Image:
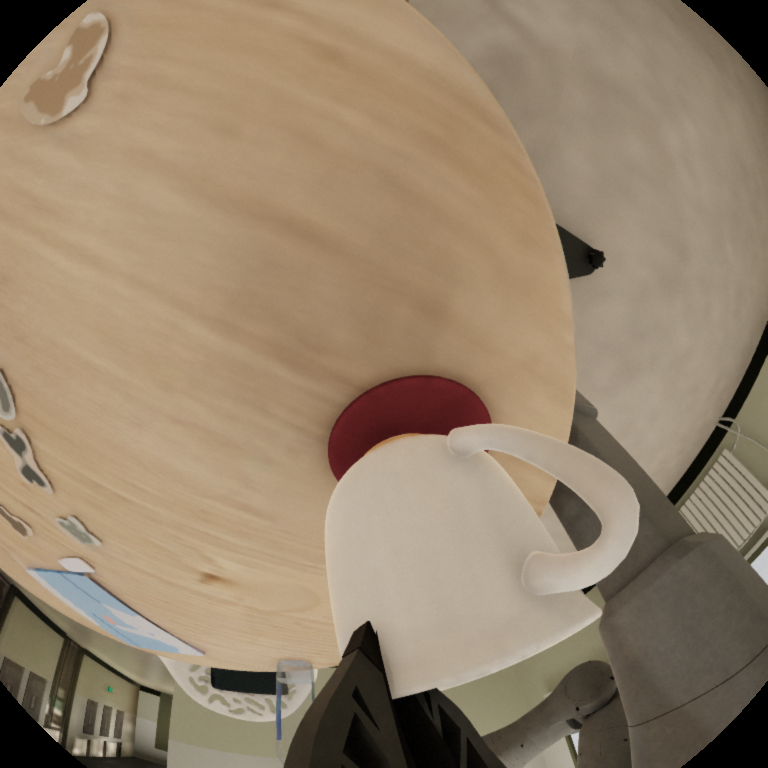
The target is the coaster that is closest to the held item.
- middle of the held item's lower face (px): [402, 467]
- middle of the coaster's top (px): [413, 452]
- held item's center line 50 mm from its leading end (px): [433, 553]
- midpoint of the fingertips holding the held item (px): [361, 616]
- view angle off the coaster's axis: 43°
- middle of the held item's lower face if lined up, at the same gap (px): [420, 473]
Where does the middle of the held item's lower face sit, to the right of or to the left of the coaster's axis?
left
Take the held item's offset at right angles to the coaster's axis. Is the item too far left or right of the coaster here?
left
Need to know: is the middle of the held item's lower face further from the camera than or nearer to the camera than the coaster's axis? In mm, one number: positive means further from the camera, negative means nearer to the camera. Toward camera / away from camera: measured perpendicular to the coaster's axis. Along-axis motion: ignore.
-8.0
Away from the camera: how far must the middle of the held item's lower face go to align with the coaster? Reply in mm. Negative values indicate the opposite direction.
8.0
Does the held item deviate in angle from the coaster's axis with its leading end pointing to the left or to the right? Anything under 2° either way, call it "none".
left
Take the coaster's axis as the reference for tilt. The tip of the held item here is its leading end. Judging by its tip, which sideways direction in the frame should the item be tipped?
Right
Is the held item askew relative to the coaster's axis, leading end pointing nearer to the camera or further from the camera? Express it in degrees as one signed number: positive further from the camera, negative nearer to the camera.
-6
